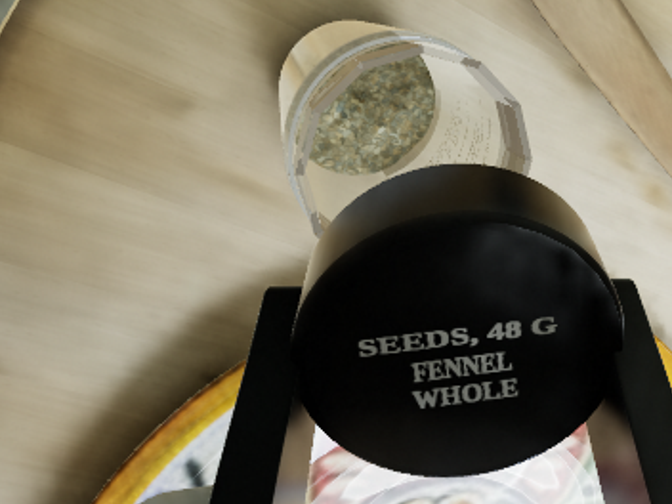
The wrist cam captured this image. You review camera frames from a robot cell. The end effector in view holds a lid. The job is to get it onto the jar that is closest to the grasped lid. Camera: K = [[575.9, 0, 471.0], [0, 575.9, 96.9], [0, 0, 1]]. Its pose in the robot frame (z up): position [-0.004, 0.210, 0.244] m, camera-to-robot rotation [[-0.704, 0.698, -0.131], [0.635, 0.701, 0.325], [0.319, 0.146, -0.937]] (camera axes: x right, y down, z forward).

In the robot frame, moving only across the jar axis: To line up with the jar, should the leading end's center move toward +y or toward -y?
-y
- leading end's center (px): [455, 295]
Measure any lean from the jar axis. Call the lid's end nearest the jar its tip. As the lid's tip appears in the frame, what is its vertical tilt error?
Tip tilted up
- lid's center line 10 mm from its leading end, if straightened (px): [475, 328]
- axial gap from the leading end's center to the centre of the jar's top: 0.011 m
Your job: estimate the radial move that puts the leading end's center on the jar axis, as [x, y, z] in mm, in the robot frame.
[-10.5, -15.5, 0.0]
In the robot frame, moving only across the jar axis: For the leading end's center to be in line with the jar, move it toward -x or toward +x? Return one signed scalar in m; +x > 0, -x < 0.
-0.011
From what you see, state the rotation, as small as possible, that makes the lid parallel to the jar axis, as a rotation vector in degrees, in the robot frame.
[0, -18, 0]
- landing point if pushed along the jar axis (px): [437, 266]
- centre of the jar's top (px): [421, 166]
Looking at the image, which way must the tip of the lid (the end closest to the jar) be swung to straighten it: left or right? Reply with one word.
left
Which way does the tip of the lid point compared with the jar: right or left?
Right
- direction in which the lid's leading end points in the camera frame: [-0.09, -0.34, 0.93]
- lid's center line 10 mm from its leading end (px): [459, 341]
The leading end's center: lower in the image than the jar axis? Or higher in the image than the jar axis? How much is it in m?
lower, 0.019 m
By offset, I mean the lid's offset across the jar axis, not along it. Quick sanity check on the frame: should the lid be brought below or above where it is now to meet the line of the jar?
Above
